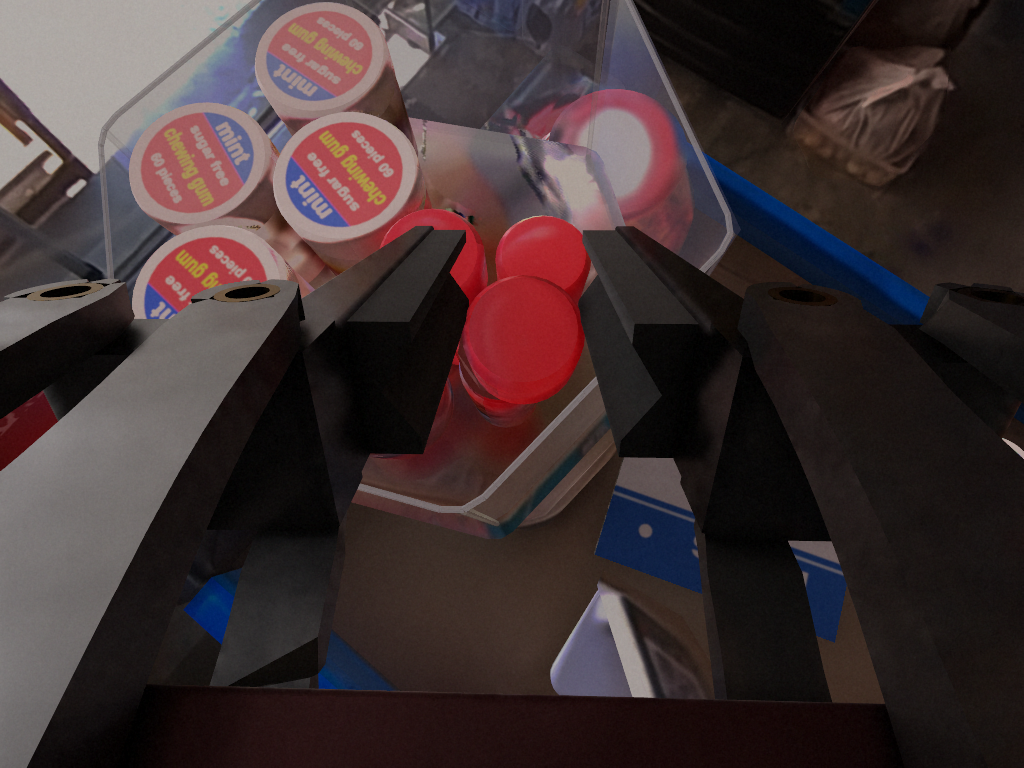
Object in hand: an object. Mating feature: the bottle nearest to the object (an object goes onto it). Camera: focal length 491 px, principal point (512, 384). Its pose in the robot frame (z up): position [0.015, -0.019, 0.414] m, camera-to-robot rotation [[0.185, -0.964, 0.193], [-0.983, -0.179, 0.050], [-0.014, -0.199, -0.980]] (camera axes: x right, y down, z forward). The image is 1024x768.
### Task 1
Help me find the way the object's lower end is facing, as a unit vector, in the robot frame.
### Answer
[0.00, -0.01, -1.00]

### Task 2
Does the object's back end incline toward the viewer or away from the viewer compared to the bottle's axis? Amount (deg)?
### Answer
0°

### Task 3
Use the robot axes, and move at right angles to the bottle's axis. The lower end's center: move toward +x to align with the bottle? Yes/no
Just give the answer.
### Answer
Yes

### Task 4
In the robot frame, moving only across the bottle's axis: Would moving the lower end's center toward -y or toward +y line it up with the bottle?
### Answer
+y

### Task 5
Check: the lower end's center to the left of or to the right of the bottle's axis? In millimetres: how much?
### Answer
6.7 mm right

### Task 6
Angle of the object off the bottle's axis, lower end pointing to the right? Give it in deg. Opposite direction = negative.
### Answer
0

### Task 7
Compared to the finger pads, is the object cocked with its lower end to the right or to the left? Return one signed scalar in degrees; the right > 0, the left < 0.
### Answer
0

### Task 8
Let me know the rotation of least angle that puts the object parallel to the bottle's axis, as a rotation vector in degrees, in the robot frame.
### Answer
[0, 0, 0]

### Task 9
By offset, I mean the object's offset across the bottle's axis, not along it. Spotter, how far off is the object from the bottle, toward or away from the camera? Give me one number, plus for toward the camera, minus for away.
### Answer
+5.0 mm

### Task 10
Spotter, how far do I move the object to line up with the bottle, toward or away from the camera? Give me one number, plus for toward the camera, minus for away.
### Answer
-5.0 mm

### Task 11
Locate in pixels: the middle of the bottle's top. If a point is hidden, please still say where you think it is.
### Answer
(498, 343)

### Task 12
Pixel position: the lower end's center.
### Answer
(523, 351)

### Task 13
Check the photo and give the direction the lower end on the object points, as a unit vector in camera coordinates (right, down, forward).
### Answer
[0.02, 0.20, 0.98]

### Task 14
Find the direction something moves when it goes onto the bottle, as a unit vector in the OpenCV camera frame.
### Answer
[0.01, 0.20, 0.98]

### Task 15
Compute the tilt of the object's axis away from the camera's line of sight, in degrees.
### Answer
15

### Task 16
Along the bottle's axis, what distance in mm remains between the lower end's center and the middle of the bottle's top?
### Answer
8.6 mm

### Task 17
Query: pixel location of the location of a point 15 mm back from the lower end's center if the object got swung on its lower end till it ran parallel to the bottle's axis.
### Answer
(523, 334)

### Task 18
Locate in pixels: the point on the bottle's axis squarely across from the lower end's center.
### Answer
(497, 335)

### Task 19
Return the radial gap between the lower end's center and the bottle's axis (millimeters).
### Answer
8.3
